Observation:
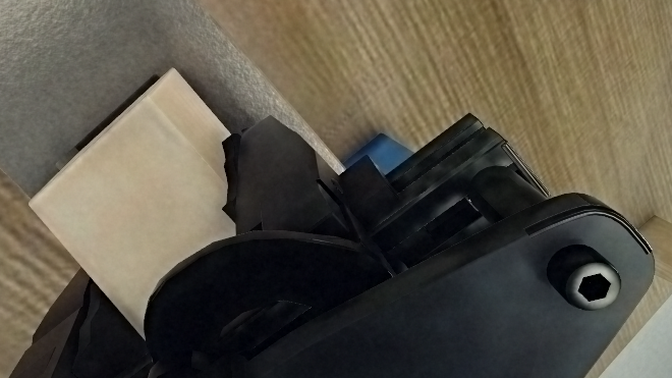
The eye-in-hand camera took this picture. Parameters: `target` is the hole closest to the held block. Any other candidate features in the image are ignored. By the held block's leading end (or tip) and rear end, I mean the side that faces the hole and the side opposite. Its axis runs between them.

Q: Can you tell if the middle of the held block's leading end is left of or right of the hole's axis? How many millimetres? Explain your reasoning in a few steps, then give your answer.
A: Leading end at x=215, y=217, hole at x=196, y=215
Gap along the axis ≈ 7.2 mm
Pushed straight in, it lands at x=212, y=202
Its miss has a component of 17.8 px right
Scale that way ≈ 4.36 px/mm
Offset = 17.8 / 4.36 = 4.1 mm
Answer: Right, 4.1 mm

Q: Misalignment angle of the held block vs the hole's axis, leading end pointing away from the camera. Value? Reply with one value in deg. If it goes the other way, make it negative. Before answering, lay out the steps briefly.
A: Leading end at x=215, y=217
10 mm back along its center line: x=210, y=237
If it were straight, that would be at x=220, y=241
The difference has a component of 5.7 px toward the camera
At about 4.5 px/mm, that's 5.7 / 4.5 = 1.3 mm
Its rear end leans asin(1.3 / 10) = 7° that way, so its leading end points away from the camera
Answer: +7

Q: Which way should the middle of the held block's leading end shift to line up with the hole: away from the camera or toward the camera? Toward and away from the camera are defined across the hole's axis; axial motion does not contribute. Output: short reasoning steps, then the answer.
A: Leading end at x=215, y=217, hole at x=196, y=215
Gap along the axis ≈ 7.2 mm
Pushed straight in, it lands at x=212, y=202
Its miss has a component of 10.2 px toward the camera
Scale that way ≈ 3.99 px/mm
Offset = 10.2 / 3.99 = 2.6 mm
Answer: Away

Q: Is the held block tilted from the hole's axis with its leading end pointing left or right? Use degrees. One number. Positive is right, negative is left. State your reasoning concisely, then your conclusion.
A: Leading end at x=215, y=217
10 mm back along its center line: x=210, y=237
If it were straight, that would be at x=220, y=241
The difference has a component of 8.8 px left
At about 4.98 px/mm, that's 8.8 / 4.98 = 1.8 mm
Its rear end leans asin(1.8 / 10) = 10° that way, so its leading end points right
Answer: +10

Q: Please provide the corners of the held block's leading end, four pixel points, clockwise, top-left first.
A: x=74, y=152, x=174, y=66, x=362, y=286, x=254, y=361

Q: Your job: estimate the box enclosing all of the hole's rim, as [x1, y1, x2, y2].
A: [51, 73, 331, 342]

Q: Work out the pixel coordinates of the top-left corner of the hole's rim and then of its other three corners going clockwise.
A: x=51, y=162, x=155, y=73, x=331, y=266, x=232, y=342
